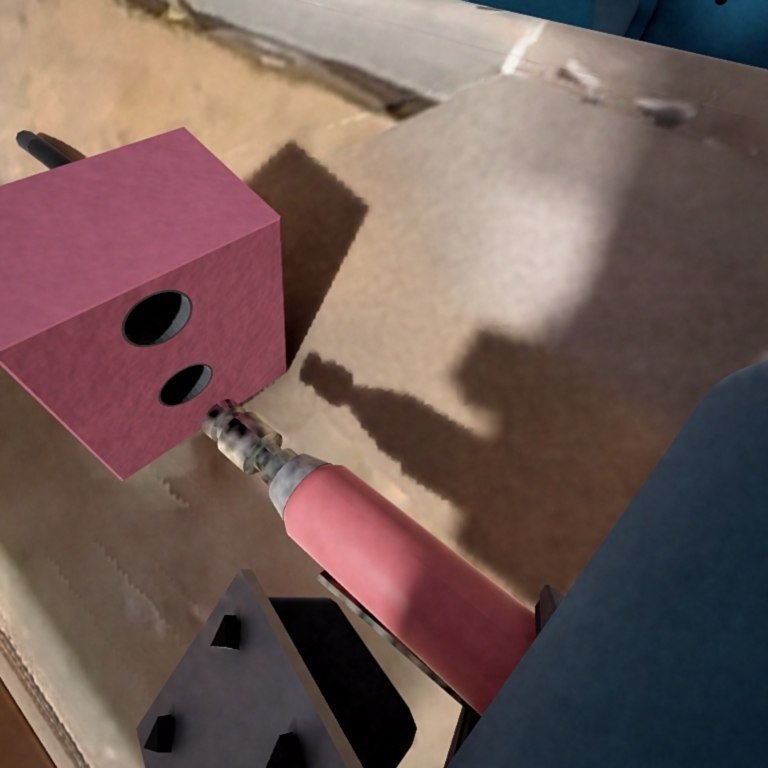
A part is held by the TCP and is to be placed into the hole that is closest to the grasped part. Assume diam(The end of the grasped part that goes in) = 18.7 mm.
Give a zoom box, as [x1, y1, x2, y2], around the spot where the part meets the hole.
[70, 300, 340, 570]
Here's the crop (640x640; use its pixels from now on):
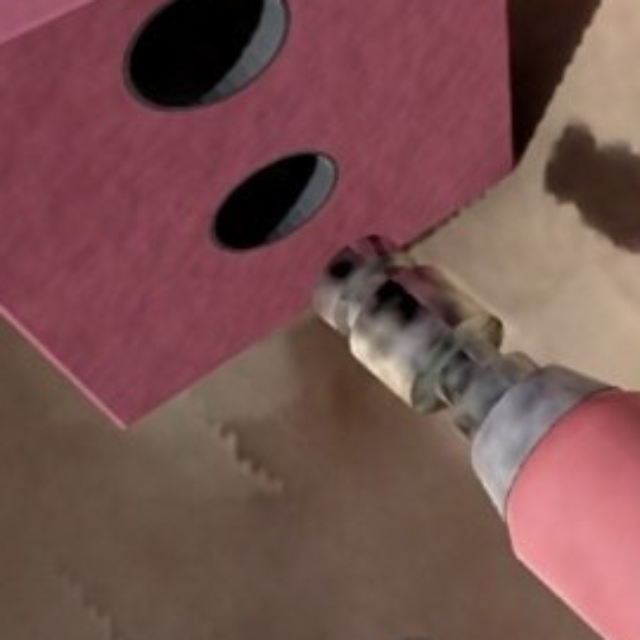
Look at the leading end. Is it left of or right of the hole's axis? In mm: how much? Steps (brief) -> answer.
Leading end at x=352, y=273, hole at x=276, y=202
Gap along the axis ≈ 17.2 mm
Pushed straight in, it lands at x=286, y=196
Its miss has a component of 11.7 px right
Scale that way ≈ 6.83 px/mm
Offset = 11.7 / 6.83 = 1.7 mm
=> 1.7 mm right
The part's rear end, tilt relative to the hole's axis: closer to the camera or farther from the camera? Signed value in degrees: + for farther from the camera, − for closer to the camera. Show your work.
If it were straight, the part would be seen about 64° from end-on
It's seen about 54° from end-on
Its rear end leans 64 - 54 = 10° closer to the camera, so its leading end points farther from the camera
=> -10
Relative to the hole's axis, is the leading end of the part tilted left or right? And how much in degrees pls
7 deg left
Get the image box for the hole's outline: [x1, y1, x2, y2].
[214, 154, 333, 248]
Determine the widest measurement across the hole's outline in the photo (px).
137
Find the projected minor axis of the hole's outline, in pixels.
68
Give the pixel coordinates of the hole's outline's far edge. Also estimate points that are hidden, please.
x=297, y=226
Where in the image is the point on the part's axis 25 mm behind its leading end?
x=463, y=368
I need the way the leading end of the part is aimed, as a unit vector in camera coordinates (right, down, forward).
[-0.77, -0.51, 0.38]
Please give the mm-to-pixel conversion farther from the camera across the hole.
3.4
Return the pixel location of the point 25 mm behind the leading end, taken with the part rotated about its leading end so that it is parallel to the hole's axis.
x=454, y=393
